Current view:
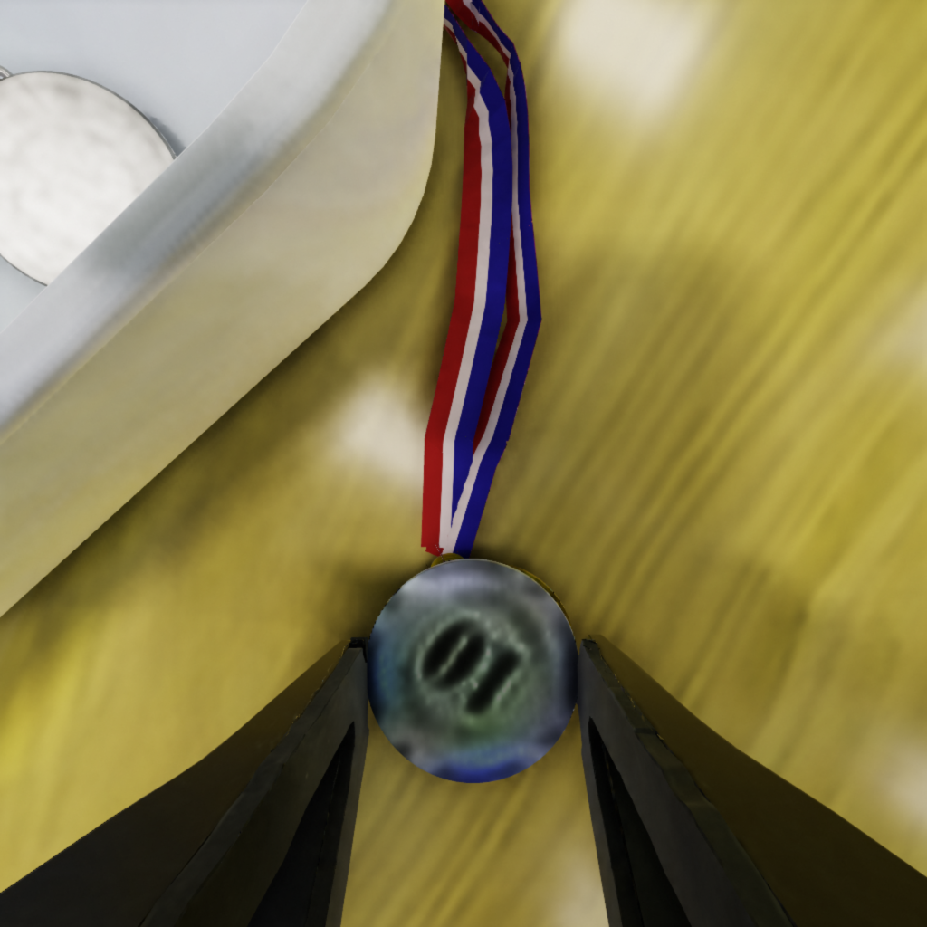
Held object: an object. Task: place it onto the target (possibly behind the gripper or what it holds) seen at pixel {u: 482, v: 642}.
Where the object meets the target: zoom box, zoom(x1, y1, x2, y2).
zoom(220, 420, 630, 830)
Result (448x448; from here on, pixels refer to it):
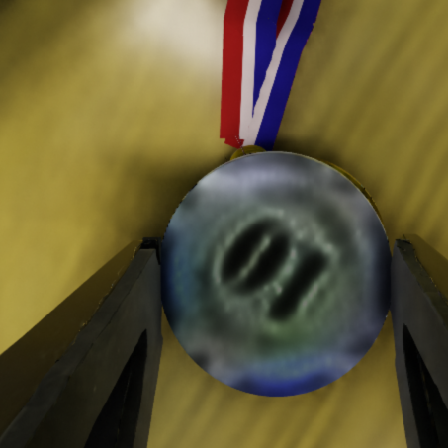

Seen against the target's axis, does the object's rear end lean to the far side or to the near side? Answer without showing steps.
near side

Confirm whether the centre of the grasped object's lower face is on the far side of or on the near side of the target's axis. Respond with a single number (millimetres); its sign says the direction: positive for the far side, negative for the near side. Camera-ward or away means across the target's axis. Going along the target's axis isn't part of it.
+0.2
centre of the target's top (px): [287, 242]
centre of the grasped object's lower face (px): [275, 266]
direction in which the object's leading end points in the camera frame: [0.03, 0.10, 0.99]
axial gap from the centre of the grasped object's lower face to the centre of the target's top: 8.7 mm
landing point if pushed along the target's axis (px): [276, 243]
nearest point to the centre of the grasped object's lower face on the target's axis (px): [287, 266]
